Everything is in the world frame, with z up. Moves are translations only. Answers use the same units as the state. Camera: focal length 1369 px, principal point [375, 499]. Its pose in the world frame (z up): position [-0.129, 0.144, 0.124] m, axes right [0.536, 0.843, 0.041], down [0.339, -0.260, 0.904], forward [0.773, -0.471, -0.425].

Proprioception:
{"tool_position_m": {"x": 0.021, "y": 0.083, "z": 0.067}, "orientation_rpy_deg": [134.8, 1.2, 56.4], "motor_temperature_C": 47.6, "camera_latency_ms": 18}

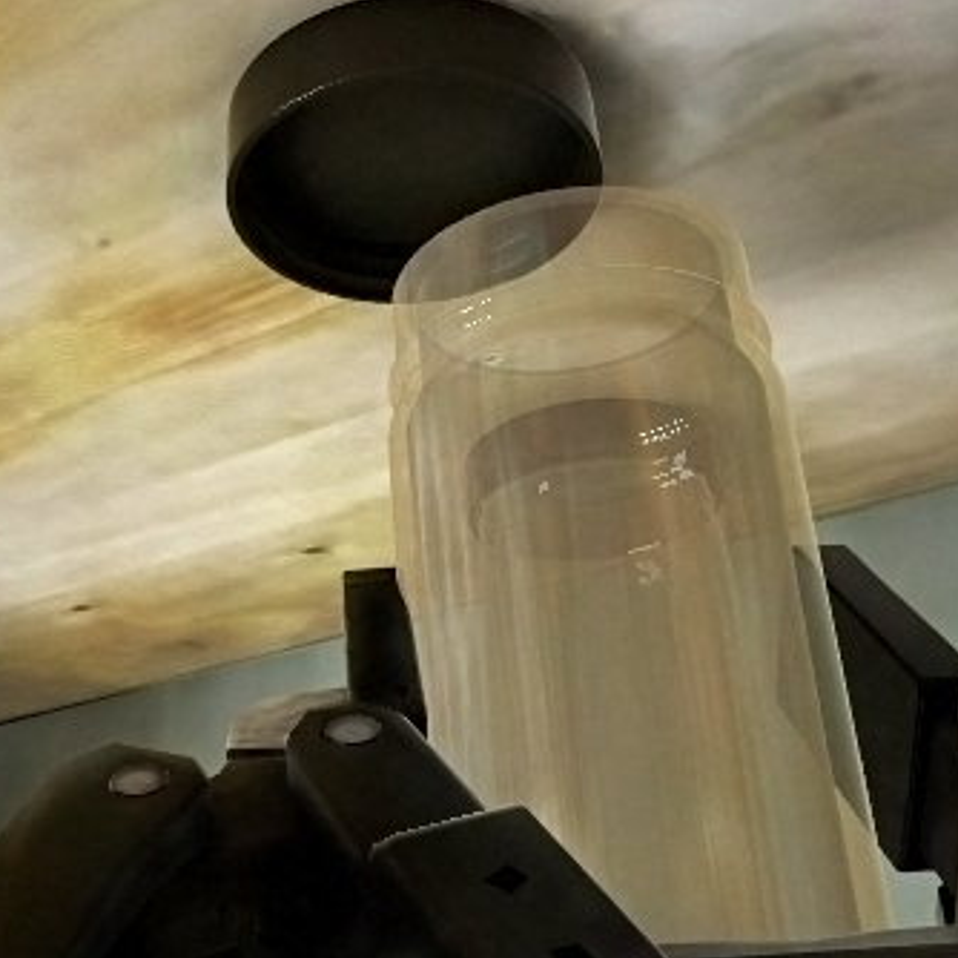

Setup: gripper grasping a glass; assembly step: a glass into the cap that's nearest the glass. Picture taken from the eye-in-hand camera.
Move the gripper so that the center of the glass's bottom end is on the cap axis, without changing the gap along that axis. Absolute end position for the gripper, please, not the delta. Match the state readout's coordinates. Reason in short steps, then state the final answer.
Now at {"x": 0.021, "y": 0.083, "z": 0.067}
Move by {"x": -0.010, "y": -0.016, "z": 0.000}
x: 0.021 - 0.010 = 0.011
y: 0.083 - 0.016 = 0.067
z: 0.067 + 0.000 = 0.067
So: {"x": 0.011, "y": 0.067, "z": 0.067}
